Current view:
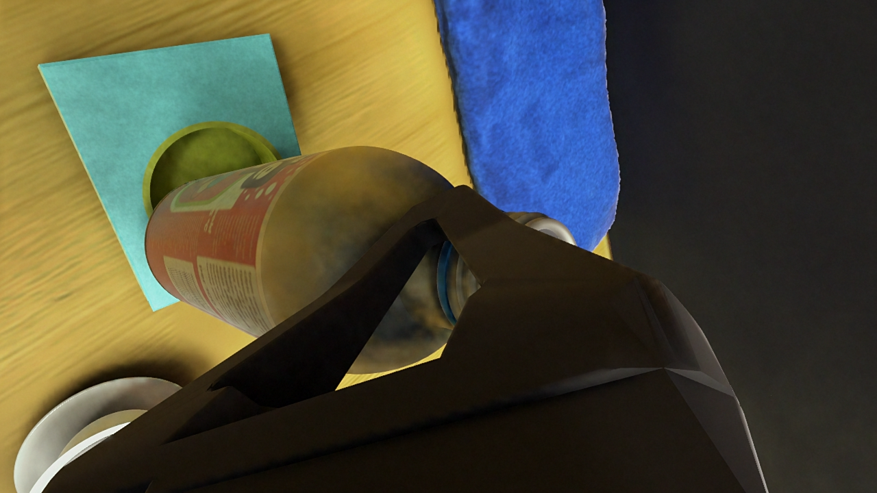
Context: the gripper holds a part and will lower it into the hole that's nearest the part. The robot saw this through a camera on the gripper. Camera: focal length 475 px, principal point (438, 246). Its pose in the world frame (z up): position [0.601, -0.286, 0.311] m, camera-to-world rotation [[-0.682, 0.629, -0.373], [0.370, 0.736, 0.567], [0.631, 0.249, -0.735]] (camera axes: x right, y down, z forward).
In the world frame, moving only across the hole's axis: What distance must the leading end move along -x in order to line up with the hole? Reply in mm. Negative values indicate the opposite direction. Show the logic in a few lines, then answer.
Move right ≈ 12.1 mm, along [-0.88, 0.48, 0.00]
Move down in the image ≈ -19.5 mm, along [0.48, 0.88, 0.00]
x: 12.1 × -0.88 + -19.5 × 0.48 = -20.0 mm
=> 20.0

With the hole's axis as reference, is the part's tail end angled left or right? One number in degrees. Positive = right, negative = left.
4

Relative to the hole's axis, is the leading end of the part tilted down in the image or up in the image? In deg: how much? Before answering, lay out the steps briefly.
Leading end at (219, 242)
50 mm back along its center line: (258, 247)
If it were straight, that would be at (253, 271)
The difference has a component of 22.0 px up in the image
At about 2.24 px/mm, that's 22.0 / 2.24 = 9.8 mm
Its tail end leans asin(9.8 / 50) = 11° that way, so its leading end points down in the image
=> Down, 11°

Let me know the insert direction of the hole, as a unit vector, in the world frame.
[0.00, 0.00, -1.00]

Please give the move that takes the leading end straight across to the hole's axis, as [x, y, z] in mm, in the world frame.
[-19.9, -11.4, 0.0]

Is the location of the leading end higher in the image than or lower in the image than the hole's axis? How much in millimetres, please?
Lower, 19.5 mm
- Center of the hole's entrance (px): (223, 193)
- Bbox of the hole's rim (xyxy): [150, 127, 285, 254]
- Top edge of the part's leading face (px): (204, 177)
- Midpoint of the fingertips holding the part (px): (473, 251)
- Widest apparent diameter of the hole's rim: 136 px
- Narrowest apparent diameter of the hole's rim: 127 px
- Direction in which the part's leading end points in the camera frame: [-0.67, -0.04, 0.74]
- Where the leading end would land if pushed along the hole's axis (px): (205, 231)
